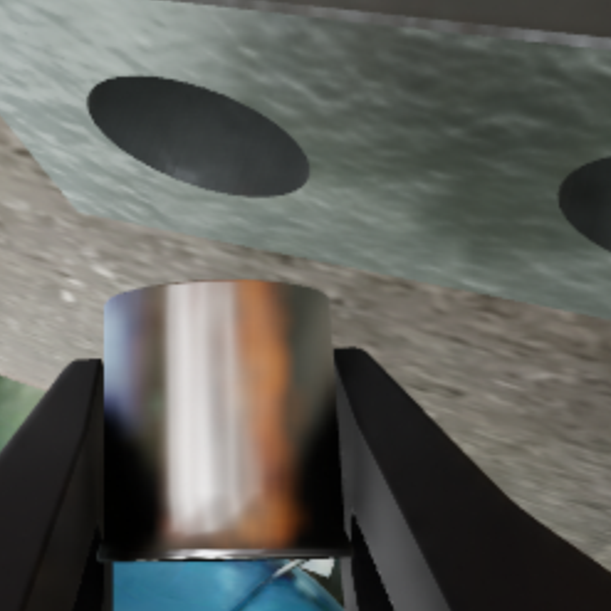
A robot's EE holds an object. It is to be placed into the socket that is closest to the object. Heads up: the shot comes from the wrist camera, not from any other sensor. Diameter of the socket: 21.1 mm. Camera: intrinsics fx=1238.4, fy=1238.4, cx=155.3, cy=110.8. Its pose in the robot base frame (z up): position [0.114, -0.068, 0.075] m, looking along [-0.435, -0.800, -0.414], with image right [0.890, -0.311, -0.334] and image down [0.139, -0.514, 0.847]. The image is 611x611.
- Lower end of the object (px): (216, 304)
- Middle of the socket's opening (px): (196, 140)
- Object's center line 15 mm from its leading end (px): (222, 488)
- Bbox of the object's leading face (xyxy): [104, 278, 329, 325]
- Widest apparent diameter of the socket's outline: 235 px
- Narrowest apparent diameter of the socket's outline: 95 px
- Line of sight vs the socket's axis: 66°
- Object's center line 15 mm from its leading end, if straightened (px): (157, 475)
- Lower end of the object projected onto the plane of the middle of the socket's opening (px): (264, 164)
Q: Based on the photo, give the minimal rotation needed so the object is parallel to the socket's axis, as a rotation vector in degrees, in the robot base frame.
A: [-12, -17, 0]
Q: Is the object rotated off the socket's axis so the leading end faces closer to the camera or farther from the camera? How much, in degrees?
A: 4° closer
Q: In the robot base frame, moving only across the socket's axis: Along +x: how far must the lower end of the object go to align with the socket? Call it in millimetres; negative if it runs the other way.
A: -5.9
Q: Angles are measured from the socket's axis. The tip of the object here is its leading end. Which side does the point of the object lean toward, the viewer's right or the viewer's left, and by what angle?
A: The viewer's left, 21°
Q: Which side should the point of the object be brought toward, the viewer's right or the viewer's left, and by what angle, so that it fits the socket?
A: The viewer's right, 21°
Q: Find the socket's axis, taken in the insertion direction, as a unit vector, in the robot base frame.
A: [0.00, 0.00, -1.00]
